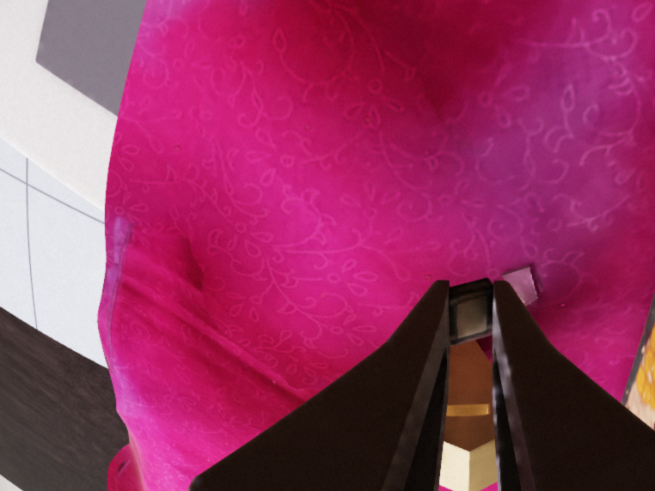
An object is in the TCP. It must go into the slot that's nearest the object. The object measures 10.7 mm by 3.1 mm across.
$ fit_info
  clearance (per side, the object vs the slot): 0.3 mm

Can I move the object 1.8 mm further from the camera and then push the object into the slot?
No. Swing the object's tail end 4 degrees further from the camera, pivoting on its leading end. Roll it 18 degrees clockwise, as seen from its tail end. Then make that move, and slide it straight in.
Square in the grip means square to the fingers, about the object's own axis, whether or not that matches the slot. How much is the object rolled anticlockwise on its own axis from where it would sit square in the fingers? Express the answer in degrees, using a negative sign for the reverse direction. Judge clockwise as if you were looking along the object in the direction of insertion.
+23
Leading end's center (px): (469, 337)
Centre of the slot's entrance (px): (466, 410)
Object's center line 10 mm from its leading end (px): (469, 306)
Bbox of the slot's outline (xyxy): [444, 404, 488, 415]
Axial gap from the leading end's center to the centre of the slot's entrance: 28.6 mm
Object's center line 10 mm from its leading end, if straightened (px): (470, 304)
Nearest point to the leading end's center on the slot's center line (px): (467, 332)
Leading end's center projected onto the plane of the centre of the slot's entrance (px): (468, 415)
